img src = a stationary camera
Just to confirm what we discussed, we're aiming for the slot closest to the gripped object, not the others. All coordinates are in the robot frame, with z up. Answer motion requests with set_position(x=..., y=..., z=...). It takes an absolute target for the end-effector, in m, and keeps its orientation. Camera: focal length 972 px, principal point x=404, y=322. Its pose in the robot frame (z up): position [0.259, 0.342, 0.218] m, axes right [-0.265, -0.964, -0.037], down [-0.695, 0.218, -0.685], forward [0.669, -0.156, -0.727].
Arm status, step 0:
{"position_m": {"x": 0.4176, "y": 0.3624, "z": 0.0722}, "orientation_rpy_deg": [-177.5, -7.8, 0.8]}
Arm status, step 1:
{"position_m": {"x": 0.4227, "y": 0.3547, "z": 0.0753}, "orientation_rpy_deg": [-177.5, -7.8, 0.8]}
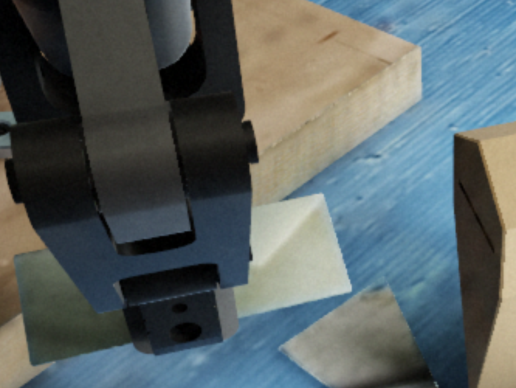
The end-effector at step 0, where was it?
{"x": 0.4176, "y": 0.3624, "z": 0.0722}
